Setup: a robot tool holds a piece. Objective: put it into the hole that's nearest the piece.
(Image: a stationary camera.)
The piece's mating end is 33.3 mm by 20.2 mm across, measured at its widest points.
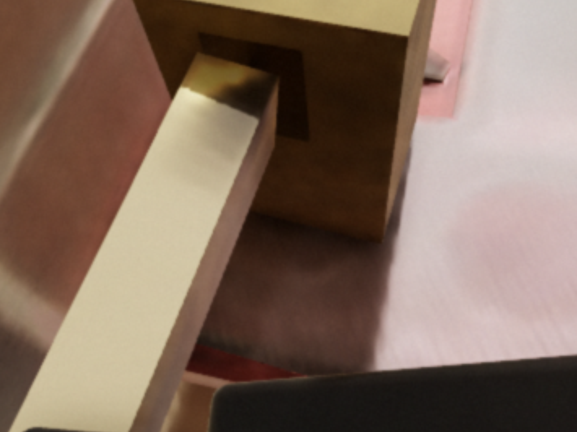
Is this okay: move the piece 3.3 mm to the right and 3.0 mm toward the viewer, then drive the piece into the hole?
No. Turn the piece 7° anticlockwise, as seen from its rear end. Then make that move, and slide it straight in.

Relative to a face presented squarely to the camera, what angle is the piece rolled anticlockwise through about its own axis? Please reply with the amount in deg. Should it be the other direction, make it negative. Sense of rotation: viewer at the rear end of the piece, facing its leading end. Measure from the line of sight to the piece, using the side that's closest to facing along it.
14

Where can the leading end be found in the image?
(239, 102)

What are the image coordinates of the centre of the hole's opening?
(257, 91)

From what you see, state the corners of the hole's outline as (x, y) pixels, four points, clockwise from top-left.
(197, 31), (302, 50), (310, 142), (223, 123)

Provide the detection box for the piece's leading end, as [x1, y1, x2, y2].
[197, 51, 279, 146]

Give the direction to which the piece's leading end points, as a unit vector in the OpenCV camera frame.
[0.36, -0.83, 0.43]

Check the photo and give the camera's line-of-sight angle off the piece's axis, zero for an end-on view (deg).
59

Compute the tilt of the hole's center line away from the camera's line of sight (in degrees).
58

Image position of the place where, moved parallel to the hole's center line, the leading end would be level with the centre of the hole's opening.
(243, 92)

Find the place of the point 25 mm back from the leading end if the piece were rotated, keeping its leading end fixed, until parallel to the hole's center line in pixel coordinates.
(203, 186)
